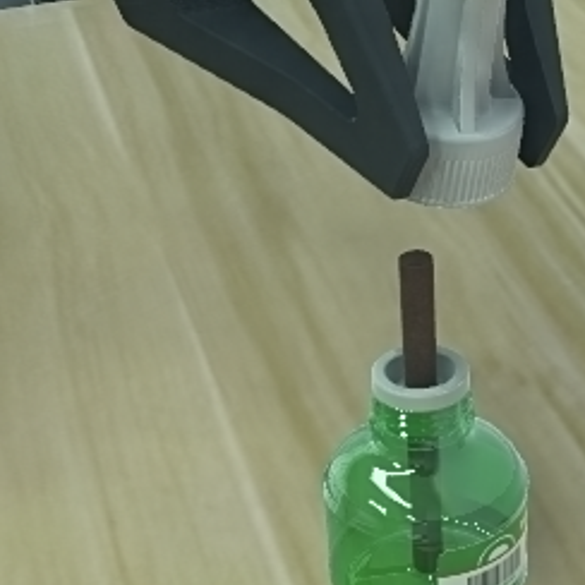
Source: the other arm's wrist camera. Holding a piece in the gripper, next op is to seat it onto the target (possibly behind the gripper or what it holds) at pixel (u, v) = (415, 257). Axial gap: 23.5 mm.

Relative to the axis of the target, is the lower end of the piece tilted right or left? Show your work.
Lower end at (438, 164)
30 mm back along its center line: (460, 11)
If it were straight, that would be at (433, 2)
The difference has a component of 25.6 px right
At about 5.64 px/mm, that's 25.6 / 5.64 = 4.5 mm
Its rear end leans asin(4.5 / 30) = 9° that way, so its lower end points left
Answer: left
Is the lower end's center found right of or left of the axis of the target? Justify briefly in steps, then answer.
Lower end at (438, 164), target at (415, 257)
Gap along the axis ≈ 23.5 mm
Pushed straight on, it lands at (441, 277)
Its miss has a component of 25.5 px right
Scale that way ≈ 4.96 px/mm
Offset = 25.5 / 4.96 = 5.1 mm
Answer: right
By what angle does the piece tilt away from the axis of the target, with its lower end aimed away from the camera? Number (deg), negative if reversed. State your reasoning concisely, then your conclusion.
If it were straight, the piece would be seen about 65° from end-on
It's seen about 59° from end-on
Its rear end leans 65 - 59 = 6° toward the camera, so its lower end points away from the camera
Answer: 6
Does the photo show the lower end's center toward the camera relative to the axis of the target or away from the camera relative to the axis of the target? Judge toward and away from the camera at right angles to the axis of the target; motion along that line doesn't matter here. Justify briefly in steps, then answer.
Lower end at (438, 164), target at (415, 257)
Gap along the axis ≈ 23.5 mm
Pushed straight on, it lands at (441, 277)
Its miss has a component of 21.1 px toward the camera
Scale that way ≈ 2.44 px/mm
Offset = 21.1 / 2.44 = 8.6 mm
Answer: toward
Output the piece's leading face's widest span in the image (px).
155 px
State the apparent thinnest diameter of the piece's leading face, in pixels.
84 px
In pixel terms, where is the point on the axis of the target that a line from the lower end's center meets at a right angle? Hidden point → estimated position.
(411, 145)
